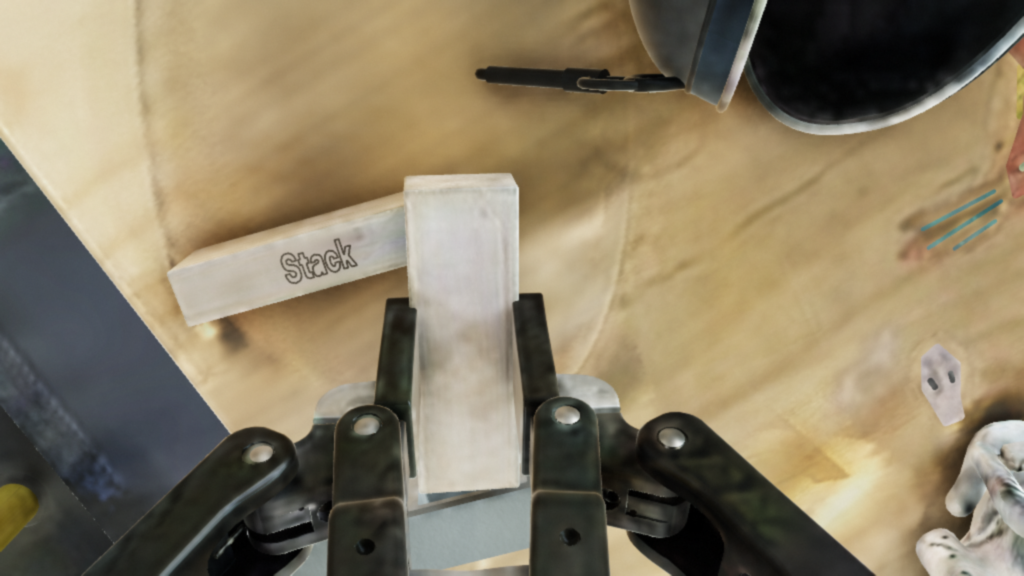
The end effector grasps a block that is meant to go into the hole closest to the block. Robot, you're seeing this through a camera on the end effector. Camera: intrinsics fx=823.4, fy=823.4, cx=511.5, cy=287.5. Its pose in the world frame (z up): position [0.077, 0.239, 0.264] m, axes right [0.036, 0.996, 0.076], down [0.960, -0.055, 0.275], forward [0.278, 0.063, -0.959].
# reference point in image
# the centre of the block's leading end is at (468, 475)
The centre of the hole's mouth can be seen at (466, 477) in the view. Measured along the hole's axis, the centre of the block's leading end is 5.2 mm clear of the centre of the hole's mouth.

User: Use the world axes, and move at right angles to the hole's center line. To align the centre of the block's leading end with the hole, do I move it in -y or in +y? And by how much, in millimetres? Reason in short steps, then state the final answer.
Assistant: Move right ≈ -0.6 mm, along [-0.19, 0.98, -0.11]
Move away from the camera ≈ 8.6 mm, along [0.02, -0.11, -0.99]
y: -0.6 × 0.98 + 8.6 × -0.11 = -1.5 mm
So: 1.5 mm -y
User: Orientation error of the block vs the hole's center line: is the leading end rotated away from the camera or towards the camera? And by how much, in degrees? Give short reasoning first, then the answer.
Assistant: If it were straight, the block would be seen about 62° from end-on
It's seen about 57° from end-on
Its rear end leans 62 - 57 = 5° towards the camera, so its leading end points away from the camera
So: 5 deg away
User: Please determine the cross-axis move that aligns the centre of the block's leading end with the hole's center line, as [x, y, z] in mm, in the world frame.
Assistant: [0.3, -1.5, -8.5]
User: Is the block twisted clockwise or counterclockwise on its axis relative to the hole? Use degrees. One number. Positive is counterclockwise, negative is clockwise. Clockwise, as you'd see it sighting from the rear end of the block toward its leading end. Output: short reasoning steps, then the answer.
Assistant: Across its leading end, its midline runs from (418, 478) to (516, 471)
Matched to the hole, that would run from (418, 477) to (516, 472)
So it's rolled about 2° counterclockwise
So: 2
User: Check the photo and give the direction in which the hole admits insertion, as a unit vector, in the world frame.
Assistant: [0.98, 0.19, 0.00]
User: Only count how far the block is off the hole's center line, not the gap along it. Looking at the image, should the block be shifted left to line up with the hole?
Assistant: Yes
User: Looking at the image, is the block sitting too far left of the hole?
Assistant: No
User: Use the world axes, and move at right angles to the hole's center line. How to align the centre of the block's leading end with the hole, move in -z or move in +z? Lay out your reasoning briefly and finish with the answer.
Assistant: Move right ≈ -0.6 mm, along [-0.19, 0.98, -0.11]
Move away from the camera ≈ 8.6 mm, along [0.02, -0.11, -0.99]
z: -0.6 × -0.11 + 8.6 × -0.99 = -8.4 mm
So: -z
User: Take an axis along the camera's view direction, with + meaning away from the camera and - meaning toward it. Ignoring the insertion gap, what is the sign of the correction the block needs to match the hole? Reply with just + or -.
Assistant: +
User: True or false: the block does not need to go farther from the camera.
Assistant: False
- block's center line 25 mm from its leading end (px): (465, 385)
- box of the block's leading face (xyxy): [418, 456, 519, 495]
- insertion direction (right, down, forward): [0.23, 0.93, 0.28]
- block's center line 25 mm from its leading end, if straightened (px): (443, 385)
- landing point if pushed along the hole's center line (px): (473, 492)
